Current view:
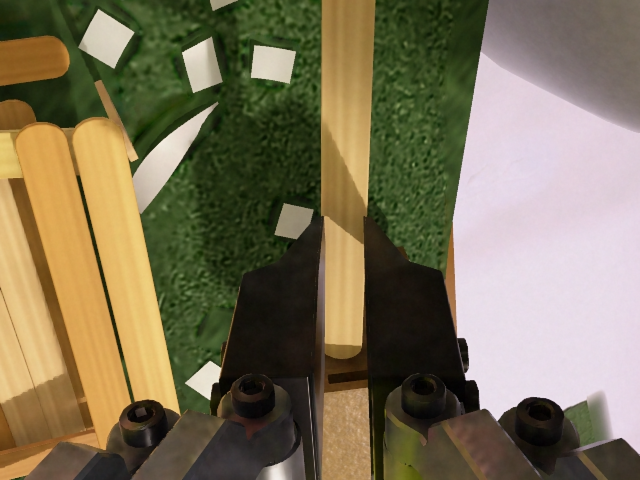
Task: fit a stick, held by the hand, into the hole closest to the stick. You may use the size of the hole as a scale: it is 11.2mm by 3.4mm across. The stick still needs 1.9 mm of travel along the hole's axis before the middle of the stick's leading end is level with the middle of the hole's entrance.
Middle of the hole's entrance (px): [352, 376]
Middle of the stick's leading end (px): [341, 357]
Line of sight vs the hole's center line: 51 deg
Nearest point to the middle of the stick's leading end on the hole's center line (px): [351, 369]
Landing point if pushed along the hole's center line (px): [341, 363]

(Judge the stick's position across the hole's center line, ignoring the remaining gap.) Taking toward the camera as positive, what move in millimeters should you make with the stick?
5.0 mm

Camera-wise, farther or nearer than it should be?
Farther

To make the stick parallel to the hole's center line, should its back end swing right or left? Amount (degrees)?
Left, 4 deg

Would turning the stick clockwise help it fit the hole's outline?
No.

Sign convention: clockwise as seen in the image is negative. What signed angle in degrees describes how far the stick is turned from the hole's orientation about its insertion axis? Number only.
-9

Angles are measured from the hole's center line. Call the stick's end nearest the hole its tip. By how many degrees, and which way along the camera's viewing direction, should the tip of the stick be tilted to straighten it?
2° toward the camera

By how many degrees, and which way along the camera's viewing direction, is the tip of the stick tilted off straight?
2° away from the camera

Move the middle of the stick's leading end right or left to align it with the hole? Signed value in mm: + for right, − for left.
2.2

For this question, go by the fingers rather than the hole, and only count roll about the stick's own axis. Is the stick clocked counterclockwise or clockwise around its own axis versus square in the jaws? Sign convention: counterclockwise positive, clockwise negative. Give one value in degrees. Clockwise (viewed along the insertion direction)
-1
